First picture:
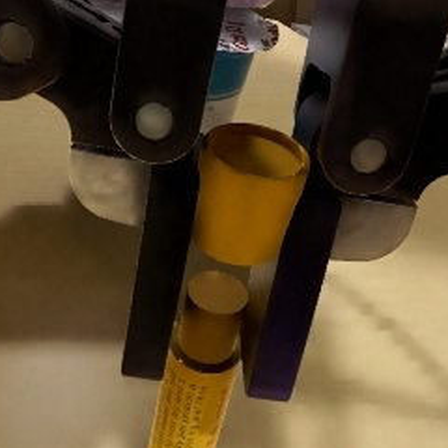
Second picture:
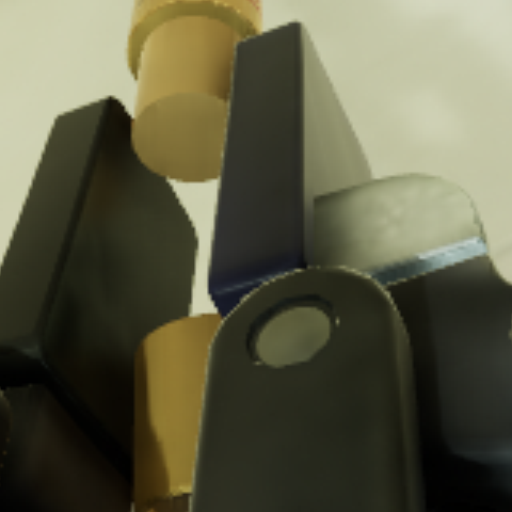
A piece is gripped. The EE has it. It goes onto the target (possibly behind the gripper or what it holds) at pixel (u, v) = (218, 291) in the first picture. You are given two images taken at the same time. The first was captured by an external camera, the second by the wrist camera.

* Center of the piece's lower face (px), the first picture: (235, 231)
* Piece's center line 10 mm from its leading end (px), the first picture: (249, 179)
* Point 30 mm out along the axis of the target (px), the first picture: (251, 150)
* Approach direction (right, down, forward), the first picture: [-0.18, 0.88, 0.44]
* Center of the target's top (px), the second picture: (191, 139)
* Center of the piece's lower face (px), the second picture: (222, 356)
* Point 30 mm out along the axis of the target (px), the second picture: (182, 408)
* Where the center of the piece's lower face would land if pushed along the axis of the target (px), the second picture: (222, 198)
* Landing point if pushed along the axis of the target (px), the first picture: (213, 324)
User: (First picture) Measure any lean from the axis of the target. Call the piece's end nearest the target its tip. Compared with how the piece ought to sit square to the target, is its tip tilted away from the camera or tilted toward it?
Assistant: Away from the camera
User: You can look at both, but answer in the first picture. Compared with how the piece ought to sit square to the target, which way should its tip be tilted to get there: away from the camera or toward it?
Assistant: Toward it
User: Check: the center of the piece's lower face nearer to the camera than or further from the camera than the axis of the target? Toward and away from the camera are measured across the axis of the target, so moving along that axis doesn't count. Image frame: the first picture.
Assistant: Nearer
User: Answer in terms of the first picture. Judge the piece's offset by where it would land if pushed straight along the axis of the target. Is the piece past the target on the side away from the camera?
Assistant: No
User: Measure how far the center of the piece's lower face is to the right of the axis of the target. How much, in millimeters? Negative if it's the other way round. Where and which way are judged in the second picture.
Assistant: 3.1
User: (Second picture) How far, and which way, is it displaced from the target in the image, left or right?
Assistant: 3.1 mm right
